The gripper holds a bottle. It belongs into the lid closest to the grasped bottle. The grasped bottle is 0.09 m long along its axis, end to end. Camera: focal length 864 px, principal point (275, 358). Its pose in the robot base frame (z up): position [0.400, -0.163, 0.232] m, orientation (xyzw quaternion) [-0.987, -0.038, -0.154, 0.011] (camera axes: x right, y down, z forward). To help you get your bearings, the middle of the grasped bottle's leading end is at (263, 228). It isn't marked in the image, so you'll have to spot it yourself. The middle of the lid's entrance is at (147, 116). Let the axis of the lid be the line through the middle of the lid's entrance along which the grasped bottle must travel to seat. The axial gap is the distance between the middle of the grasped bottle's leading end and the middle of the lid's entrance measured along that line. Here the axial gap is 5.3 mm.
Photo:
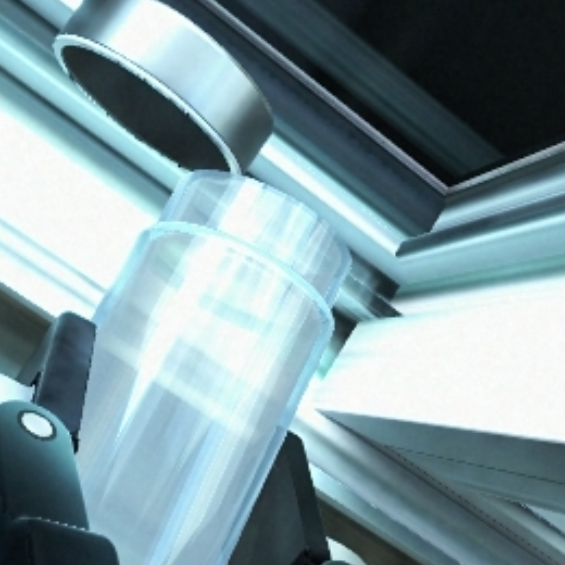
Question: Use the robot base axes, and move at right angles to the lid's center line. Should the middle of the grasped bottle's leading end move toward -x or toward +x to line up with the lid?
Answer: -x
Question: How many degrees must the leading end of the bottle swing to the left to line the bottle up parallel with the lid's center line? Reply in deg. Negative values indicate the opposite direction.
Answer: -6
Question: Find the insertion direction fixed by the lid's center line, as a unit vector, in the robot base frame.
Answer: [0.49, 0.87, 0.07]
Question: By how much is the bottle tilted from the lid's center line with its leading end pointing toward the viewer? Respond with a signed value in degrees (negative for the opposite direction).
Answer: -11
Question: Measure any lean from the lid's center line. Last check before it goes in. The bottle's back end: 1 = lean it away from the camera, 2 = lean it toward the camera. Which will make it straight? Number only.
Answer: 1
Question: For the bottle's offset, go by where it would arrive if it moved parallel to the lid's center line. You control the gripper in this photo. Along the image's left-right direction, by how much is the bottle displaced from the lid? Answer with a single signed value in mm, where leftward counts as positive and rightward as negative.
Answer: -31 mm
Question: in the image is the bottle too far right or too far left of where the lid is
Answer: too far right
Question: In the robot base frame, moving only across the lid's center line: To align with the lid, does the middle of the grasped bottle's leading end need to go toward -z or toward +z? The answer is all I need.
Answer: -z
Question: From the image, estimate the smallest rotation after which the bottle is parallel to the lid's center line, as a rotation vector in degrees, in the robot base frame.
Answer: [10, -5, -6]
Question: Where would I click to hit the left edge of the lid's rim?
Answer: (60, 53)
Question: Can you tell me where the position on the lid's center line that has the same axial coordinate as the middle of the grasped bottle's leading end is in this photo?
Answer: (132, 137)
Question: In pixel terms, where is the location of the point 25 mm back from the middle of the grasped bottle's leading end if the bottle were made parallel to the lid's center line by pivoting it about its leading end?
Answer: (194, 330)
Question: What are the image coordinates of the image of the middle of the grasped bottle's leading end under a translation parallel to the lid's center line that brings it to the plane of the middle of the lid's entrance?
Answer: (278, 207)
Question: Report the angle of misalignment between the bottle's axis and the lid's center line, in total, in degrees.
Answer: 12°
